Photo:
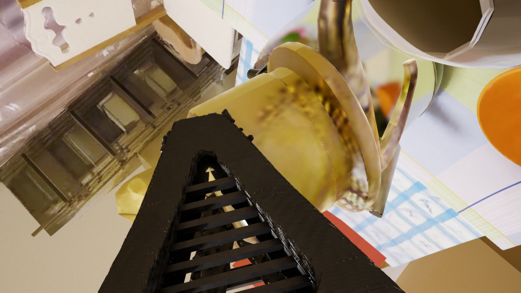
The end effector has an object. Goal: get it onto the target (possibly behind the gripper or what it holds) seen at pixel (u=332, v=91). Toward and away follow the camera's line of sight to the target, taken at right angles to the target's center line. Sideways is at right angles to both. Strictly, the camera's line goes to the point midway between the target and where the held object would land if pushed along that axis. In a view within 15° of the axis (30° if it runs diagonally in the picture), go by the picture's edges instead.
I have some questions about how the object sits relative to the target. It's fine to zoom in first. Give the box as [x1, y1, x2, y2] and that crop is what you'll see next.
[230, 3, 520, 293]
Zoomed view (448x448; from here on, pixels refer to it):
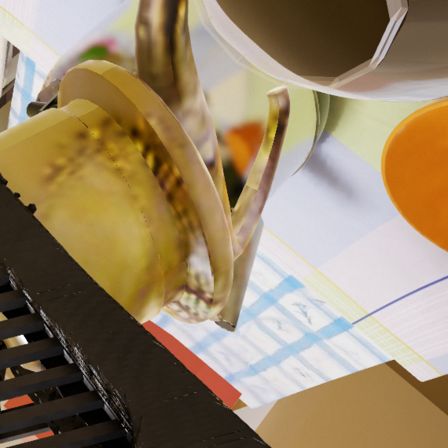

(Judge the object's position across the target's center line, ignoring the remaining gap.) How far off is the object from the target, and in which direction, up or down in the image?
6.8 mm down

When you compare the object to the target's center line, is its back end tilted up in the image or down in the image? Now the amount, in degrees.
Up, 17°

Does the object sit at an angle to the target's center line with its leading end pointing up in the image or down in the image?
Down

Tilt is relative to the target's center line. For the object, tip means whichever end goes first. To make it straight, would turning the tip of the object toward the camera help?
No

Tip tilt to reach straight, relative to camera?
6° away from the camera.
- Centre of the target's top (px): (158, 137)
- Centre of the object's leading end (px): (148, 188)
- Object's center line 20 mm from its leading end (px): (73, 226)
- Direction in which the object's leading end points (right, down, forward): [0.87, -0.44, 0.22]
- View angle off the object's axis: 68°
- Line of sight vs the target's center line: 57°
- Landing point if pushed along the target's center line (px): (178, 158)
